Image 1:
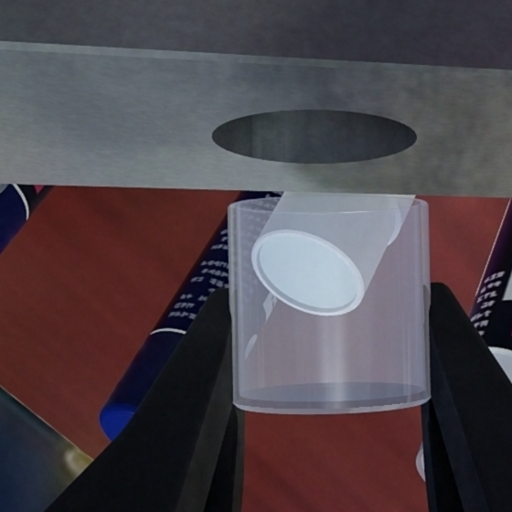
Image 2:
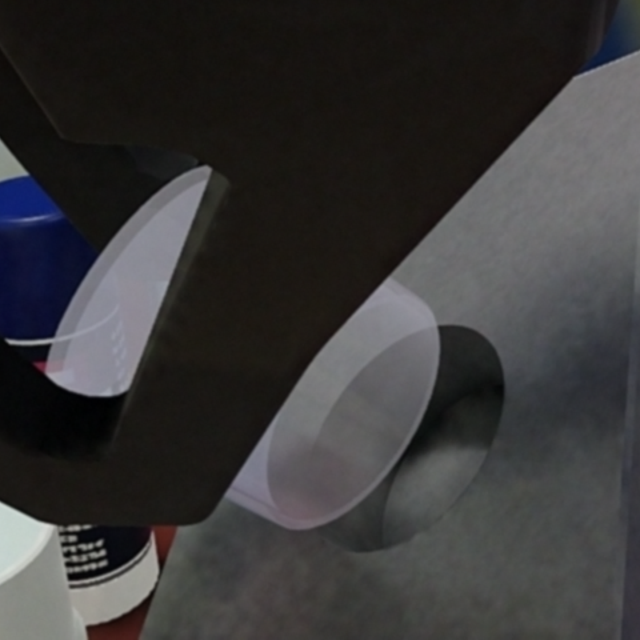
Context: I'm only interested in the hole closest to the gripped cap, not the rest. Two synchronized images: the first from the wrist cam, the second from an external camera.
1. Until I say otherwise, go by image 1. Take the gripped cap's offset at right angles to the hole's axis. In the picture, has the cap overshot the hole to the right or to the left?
It has overshot to the right.

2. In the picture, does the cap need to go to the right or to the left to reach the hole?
It needs to go to the left.

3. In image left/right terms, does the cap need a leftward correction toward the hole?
Yes

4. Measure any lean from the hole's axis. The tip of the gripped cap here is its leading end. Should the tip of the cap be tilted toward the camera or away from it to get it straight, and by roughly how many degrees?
Away from the camera, 6°
